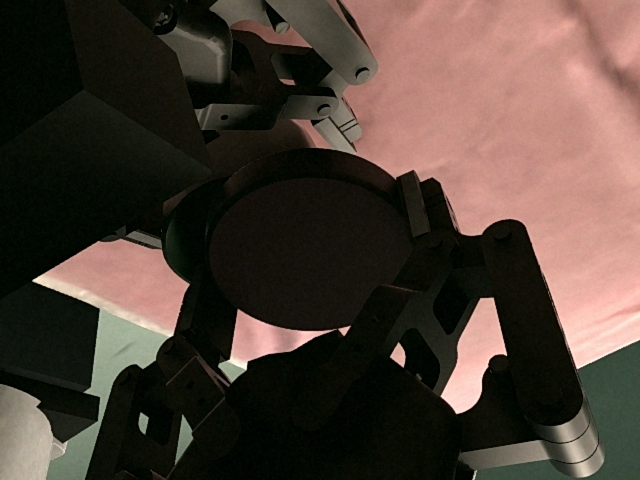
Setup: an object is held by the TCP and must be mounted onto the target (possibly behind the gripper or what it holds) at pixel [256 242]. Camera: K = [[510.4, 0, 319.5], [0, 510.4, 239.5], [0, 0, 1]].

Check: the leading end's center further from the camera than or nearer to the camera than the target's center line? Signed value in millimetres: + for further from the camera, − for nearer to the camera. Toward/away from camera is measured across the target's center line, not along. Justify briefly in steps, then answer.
Leading end at x=312, y=240, target at x=256, y=242
Gap along the axis ≈ 10.9 mm
Pushed straight on, it lands at x=307, y=221
Its miss has a component of 10.9 px nearer to the camera
Scale that way ≈ 1.65 px/mm
Offset = 10.9 / 1.65 = 6.6 mm
So: -6.6
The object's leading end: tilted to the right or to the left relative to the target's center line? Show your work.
Leading end at x=312, y=240
10 mm back along its center line: x=312, y=257
If it were straight, that would be at x=317, y=259
The difference has a component of 4.4 px to the left
At about 2.62 px/mm, that's 4.4 / 2.62 = 1.7 mm
Its rear end leans asin(1.7 / 10) = 10° that way, so its leading end points to the right
So: Right
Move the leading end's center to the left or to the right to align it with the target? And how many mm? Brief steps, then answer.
Leading end at x=312, y=240, target at x=256, y=242
Gap along the axis ≈ 10.9 mm
Pushed straight on, it lands at x=307, y=221
Its miss has a component of 54.3 px to the right
Scale that way ≈ 2.43 px/mm
Offset = 54.3 / 2.43 = 22.3 mm
So: Left, 22.3 mm
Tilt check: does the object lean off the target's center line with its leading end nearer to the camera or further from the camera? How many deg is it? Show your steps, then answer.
If it were straight, the object would be seen about 49° from end-on
It's seen about 40° from end-on
Its rear end leans 49 - 40 = 9° nearer to the camera, so its leading end points further from the camera
So: Further, 9 deg
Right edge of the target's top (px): x=346, y=224
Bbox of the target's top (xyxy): [161, 171, 346, 297]
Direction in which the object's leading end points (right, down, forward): [-0.01, -0.64, 0.77]
